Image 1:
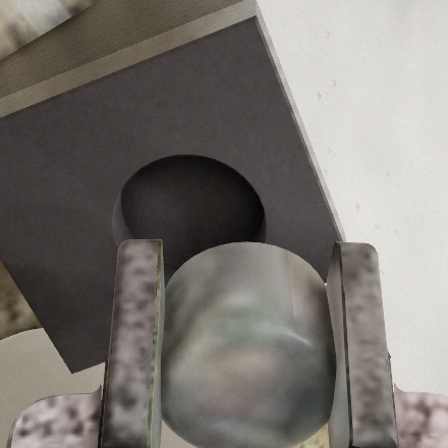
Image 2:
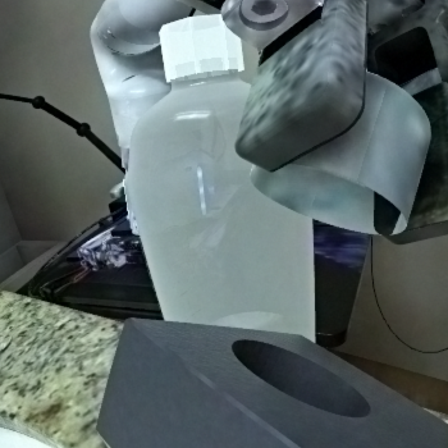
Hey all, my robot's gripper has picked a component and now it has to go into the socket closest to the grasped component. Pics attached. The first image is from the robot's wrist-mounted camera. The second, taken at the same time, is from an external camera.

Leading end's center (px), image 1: (246, 312)
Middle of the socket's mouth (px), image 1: (189, 228)
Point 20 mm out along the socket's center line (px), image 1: (183, 269)
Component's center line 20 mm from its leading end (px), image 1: (247, 388)
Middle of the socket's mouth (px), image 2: (303, 374)
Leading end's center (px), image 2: (327, 202)
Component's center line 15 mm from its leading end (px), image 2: (349, 138)
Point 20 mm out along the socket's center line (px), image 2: (344, 290)
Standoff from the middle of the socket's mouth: 34.0 mm
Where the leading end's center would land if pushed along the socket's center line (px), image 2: (254, 361)
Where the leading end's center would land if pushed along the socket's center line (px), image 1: (246, 236)
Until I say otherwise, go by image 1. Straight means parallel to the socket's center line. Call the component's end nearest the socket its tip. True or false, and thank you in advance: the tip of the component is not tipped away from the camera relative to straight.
True
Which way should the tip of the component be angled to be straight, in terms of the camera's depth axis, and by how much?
Away from the camera, 9°
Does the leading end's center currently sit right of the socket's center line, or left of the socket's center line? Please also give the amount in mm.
Right, 12.3 mm
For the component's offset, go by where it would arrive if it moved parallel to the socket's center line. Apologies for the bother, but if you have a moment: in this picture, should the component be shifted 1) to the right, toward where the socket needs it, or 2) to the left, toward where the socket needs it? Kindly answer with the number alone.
2
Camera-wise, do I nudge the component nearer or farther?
nearer
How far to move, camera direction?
0.8 mm toward the camera.
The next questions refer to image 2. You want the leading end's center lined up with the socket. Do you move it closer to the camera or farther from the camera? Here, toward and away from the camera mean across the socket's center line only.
Farther
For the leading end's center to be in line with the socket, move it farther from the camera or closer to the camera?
Farther
